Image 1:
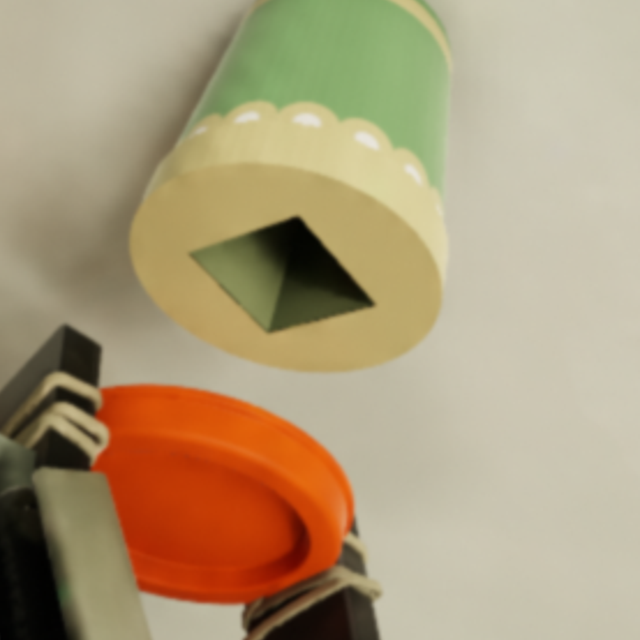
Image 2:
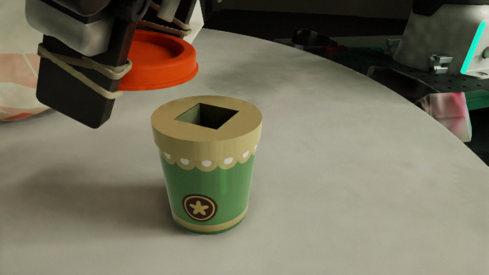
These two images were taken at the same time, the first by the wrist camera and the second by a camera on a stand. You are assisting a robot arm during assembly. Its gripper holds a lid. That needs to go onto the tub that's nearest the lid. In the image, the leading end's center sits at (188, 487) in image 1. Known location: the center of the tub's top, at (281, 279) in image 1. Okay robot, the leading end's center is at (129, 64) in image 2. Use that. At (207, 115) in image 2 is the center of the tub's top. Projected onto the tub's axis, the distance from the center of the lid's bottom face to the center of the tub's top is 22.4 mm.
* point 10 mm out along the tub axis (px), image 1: (266, 332)
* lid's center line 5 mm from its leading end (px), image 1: (182, 514)
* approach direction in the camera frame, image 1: [0.25, -0.79, 0.56]
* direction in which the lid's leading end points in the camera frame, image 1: [0.17, -0.76, 0.63]
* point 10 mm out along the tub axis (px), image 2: (206, 92)
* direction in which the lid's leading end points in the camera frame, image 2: [-0.13, 0.86, 0.49]
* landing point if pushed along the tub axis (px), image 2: (136, 118)
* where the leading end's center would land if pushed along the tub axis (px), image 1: (223, 371)

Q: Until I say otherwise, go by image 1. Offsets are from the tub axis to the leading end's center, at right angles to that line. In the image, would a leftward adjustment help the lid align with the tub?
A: No

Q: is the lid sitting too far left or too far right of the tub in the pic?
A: too far left

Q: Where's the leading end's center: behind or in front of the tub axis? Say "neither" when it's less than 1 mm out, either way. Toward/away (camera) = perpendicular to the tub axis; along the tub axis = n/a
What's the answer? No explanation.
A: behind

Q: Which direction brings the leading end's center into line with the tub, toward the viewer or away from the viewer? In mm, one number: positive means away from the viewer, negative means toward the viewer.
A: -28.4

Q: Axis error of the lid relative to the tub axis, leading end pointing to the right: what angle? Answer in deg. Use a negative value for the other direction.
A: -4

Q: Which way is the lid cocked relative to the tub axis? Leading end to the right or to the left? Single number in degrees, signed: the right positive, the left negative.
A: -4

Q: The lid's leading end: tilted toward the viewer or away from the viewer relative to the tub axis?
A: away

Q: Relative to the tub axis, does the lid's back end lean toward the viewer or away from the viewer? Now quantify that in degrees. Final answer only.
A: toward, 5 deg

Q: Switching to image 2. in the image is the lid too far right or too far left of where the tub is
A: too far left

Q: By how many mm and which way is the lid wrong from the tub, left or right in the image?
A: 28.8 mm left
